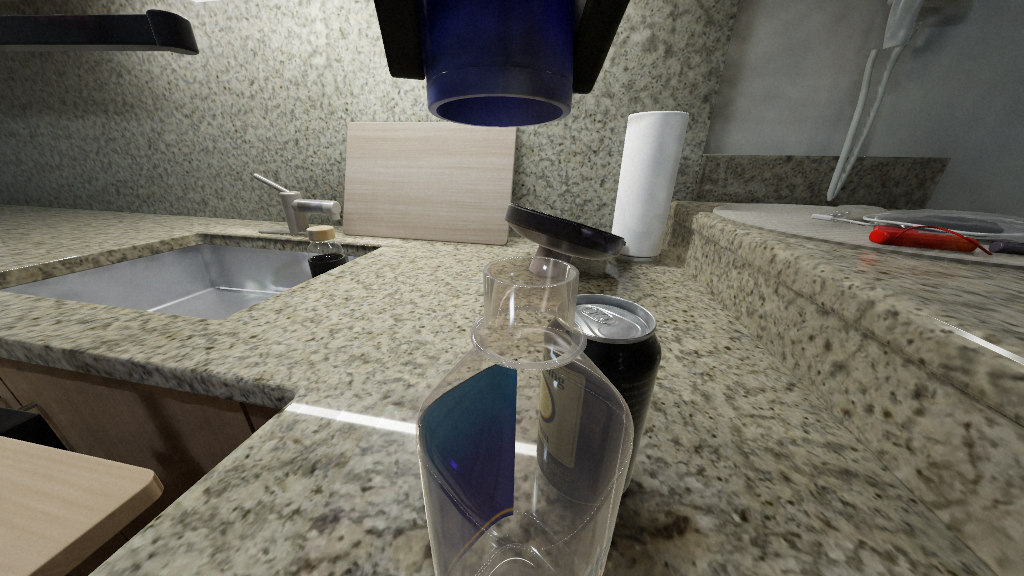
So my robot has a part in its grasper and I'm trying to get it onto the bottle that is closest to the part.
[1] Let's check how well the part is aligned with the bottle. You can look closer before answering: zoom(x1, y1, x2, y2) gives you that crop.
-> zoom(350, 0, 760, 410)
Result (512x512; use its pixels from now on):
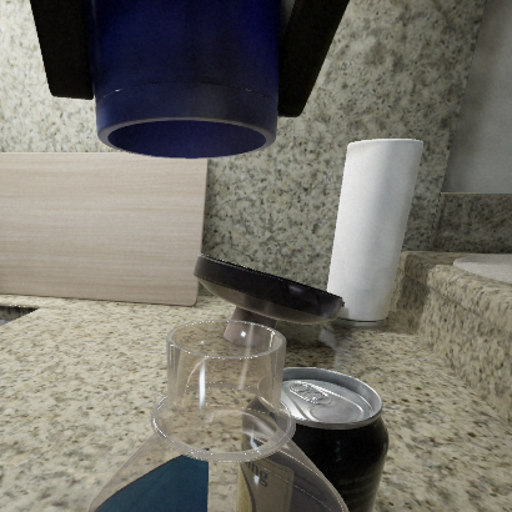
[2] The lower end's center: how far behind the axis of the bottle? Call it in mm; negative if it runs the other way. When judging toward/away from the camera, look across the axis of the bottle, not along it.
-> 0
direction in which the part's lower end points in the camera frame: [0.00, 0.95, 0.30]
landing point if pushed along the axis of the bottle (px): x=187, y=336
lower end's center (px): x=187, y=142
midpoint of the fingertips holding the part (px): x=181, y=70
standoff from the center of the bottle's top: 36 mm
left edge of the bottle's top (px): x=165, y=335
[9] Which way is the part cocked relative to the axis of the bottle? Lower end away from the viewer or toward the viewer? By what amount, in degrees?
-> 5° toward
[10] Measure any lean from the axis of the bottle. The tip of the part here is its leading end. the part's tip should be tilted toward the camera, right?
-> no
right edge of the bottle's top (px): x=286, y=338
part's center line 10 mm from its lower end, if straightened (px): x=187, y=73
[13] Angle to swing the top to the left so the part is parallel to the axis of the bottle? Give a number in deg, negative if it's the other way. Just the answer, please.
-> -1
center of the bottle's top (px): x=225, y=337
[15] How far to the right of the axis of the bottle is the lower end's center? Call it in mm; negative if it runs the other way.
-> -8
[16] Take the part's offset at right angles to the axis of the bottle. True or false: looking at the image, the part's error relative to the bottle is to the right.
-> False
